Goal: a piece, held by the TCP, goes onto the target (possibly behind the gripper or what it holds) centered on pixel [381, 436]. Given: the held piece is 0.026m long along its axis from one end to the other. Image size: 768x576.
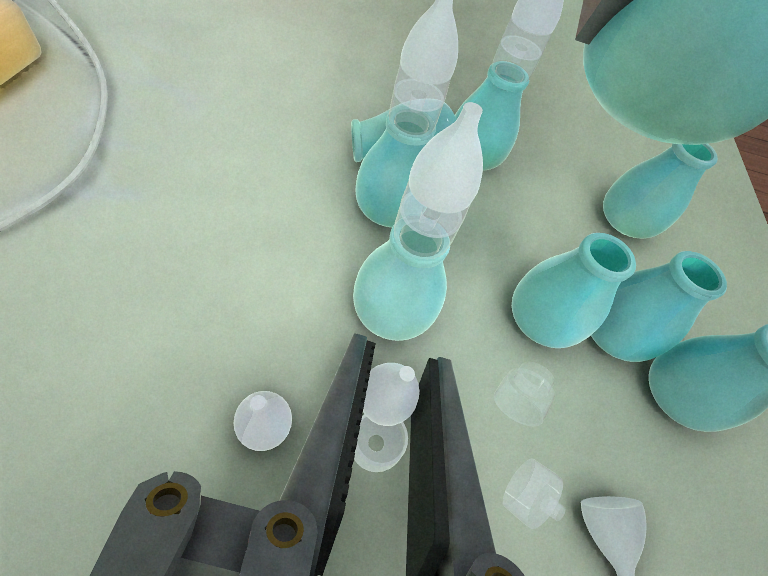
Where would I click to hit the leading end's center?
(386, 396)
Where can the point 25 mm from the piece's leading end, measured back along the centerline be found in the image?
(406, 374)
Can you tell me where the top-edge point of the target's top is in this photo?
(381, 408)
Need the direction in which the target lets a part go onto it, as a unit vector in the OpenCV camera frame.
[-0.17, 0.51, 0.84]
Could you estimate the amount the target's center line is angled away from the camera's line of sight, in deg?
15°
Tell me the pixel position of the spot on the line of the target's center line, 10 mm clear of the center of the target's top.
(386, 430)
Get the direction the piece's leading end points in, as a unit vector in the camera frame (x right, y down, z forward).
[-0.23, 0.47, 0.85]
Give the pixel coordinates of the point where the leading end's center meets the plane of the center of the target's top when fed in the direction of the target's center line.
(381, 405)
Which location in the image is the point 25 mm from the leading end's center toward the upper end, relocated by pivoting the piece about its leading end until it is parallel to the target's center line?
(401, 370)
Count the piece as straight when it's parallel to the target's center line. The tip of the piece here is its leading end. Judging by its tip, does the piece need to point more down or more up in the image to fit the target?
down
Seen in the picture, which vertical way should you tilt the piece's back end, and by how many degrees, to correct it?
Up, 2°
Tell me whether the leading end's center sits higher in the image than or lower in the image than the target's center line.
Higher
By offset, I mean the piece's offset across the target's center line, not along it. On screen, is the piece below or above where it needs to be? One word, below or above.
above
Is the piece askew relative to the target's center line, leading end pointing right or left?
Left
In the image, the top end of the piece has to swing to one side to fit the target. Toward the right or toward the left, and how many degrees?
Toward the left, 3°
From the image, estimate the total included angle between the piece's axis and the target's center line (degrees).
4°
